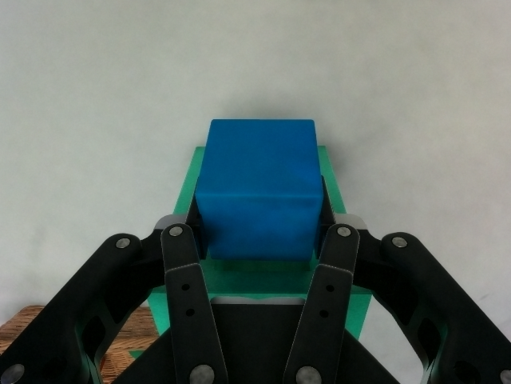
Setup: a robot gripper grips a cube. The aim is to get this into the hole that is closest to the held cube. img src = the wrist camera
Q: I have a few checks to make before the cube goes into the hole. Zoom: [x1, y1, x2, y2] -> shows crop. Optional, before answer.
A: [180, 90, 380, 290]
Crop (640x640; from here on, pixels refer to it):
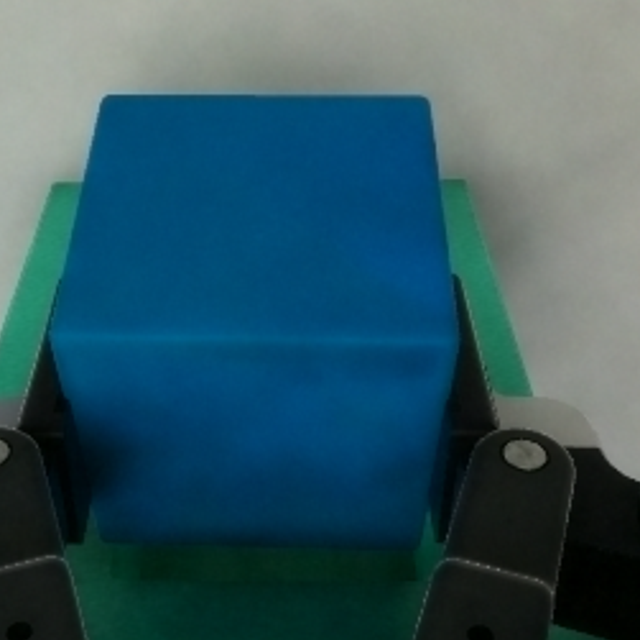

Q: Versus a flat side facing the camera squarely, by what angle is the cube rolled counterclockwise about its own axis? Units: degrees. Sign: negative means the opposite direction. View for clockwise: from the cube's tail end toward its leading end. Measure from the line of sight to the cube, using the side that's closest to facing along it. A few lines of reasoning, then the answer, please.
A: Across its leading end, its midline runs from [118, 419] to [410, 424]
Square to the camera, that would run from [117, 424] to [410, 419]
So it's rolled about 3° clockwise
Answer: -3

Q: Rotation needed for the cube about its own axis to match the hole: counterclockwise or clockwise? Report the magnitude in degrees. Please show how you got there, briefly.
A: Across its leading end, its midline runs from [118, 419] to [410, 424]
Matched to the hole, that would run from [117, 422] to [410, 421]
So it's rolled about 2° clockwise
Answer: 2° counterclockwise

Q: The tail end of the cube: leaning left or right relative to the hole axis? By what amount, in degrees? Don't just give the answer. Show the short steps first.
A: Leading end at [263, 422]
30 mm back along its center line: [260, 300]
If it were straight, that would be at [261, 273]
The difference has a component of 0.8 px left
At about 6.63 px/mm, that's 0.8 / 6.63 = 0.1 mm
Its tail end leans asin(0.1 / 30) = 0° that way
Answer: 0°

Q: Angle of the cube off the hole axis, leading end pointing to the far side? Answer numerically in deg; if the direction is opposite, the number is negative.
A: 12

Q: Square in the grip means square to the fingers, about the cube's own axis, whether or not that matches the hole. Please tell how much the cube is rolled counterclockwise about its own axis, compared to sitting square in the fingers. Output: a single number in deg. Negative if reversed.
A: -1

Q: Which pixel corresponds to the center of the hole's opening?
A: [277, 462]

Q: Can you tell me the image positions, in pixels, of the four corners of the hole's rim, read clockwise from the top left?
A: [141, 368], [412, 368], [450, 581], [108, 579]

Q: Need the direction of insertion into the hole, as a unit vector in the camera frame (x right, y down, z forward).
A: [0.02, 0.81, 0.59]

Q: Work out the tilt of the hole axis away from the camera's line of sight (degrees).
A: 47

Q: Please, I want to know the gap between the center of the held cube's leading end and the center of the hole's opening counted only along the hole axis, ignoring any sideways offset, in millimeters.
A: 9.3

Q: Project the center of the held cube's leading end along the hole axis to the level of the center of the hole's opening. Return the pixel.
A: [263, 462]
